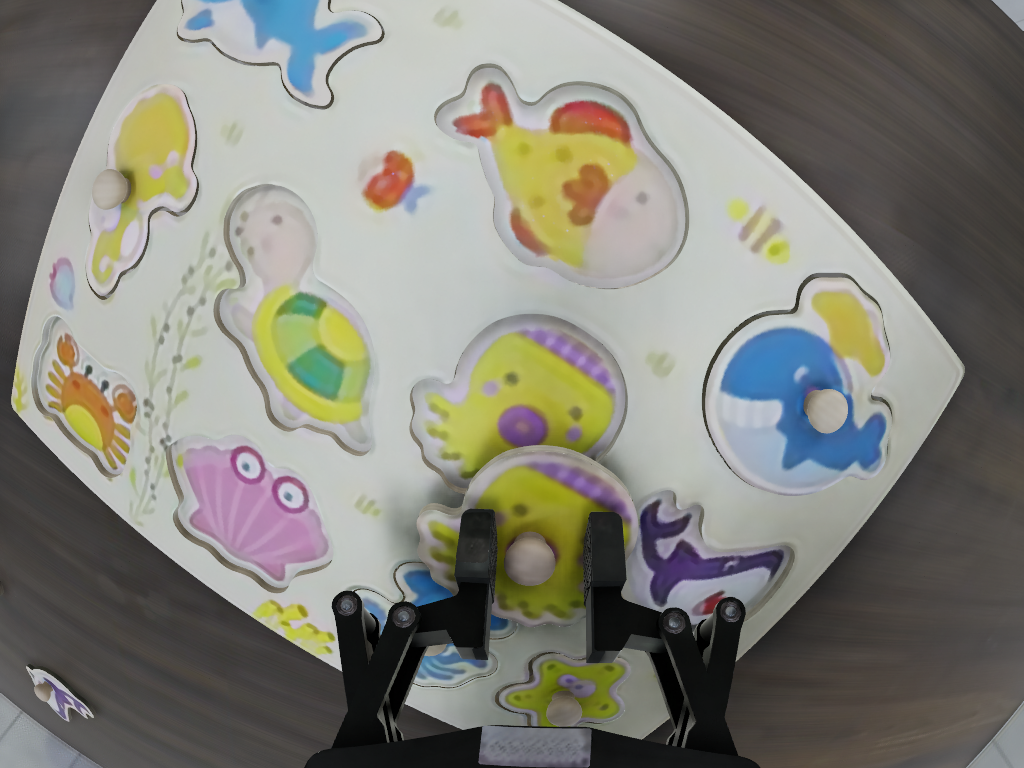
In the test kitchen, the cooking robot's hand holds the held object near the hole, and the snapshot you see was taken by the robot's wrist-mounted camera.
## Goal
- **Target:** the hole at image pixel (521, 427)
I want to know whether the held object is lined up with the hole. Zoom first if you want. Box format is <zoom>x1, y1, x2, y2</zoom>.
<zoom>190, 140, 780, 730</zoom>
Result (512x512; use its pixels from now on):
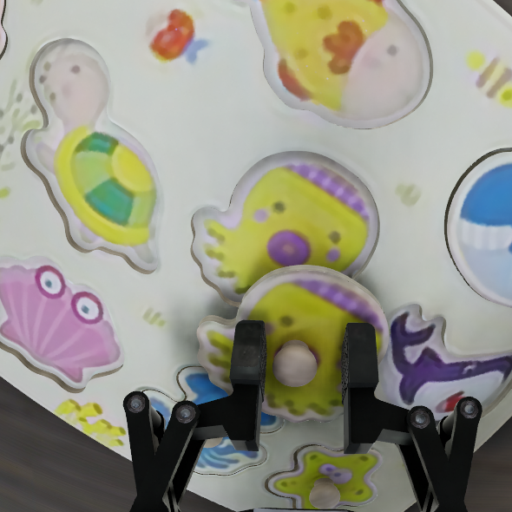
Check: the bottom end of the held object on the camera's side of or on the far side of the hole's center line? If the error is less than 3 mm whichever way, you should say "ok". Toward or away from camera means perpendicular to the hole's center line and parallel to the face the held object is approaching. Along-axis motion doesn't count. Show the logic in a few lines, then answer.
Leading end at (294, 352), hole at (288, 249)
Gap along the axis ≈ 12.6 mm
Pushed straight in, it lands at (294, 332)
Its miss has a component of 83.2 px away from the camera
Scale that way ≈ 2.79 px/mm
Offset = 83.2 / 2.79 = 29.8 mm
=> Far side
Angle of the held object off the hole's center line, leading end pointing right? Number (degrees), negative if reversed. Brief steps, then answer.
Leading end at (294, 352)
10 mm back along its center line: (293, 372)
If it were straight, that would be at (294, 370)
The difference has a component of 1.0 px left
At about 3.43 px/mm, that's 1.0 / 3.43 = 0.3 mm
Its back end leans asin(0.3 / 10) = 2° that way, so its leading end points right
=> 2
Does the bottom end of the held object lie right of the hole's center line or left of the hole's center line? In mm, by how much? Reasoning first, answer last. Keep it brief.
Leading end at (294, 352), hole at (288, 249)
Gap along the axis ≈ 12.6 mm
Pushed straight in, it lands at (294, 332)
Its miss has a component of 5.1 px right
Scale that way ≈ 3.09 px/mm
Offset = 5.1 / 3.09 = 1.7 mm
=> 1.7 mm right
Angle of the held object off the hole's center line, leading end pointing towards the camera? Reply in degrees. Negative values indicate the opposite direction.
3
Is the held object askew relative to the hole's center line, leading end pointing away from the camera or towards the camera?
Towards
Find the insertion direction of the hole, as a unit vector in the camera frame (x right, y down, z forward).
[0.02, -0.25, 0.97]
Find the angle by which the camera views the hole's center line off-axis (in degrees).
19
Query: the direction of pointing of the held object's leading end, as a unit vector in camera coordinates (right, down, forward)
[0.05, -0.30, 0.95]
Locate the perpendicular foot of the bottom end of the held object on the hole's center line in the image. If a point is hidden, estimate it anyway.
(287, 264)
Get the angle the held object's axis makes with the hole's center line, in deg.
4
